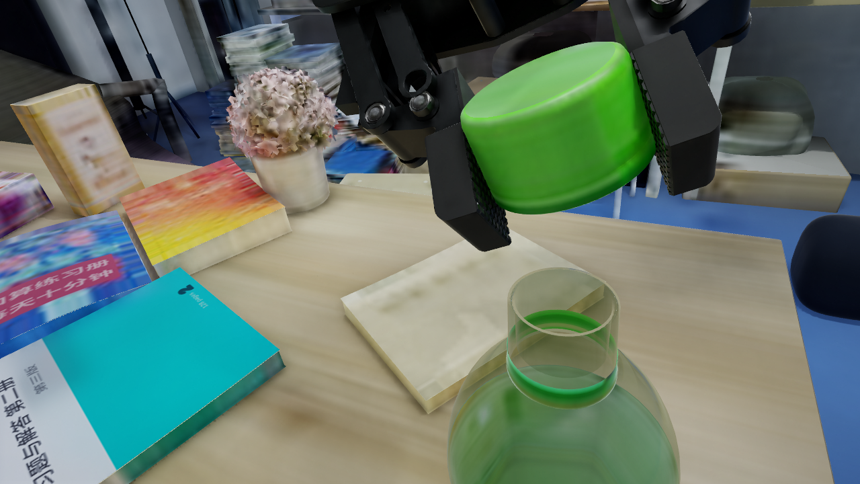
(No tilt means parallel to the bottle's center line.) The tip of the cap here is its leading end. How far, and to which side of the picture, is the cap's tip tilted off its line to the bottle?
20° to the right
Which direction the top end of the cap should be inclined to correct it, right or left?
It should be inclined to the right.
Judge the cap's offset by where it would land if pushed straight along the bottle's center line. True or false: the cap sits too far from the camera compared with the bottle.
False
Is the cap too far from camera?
No
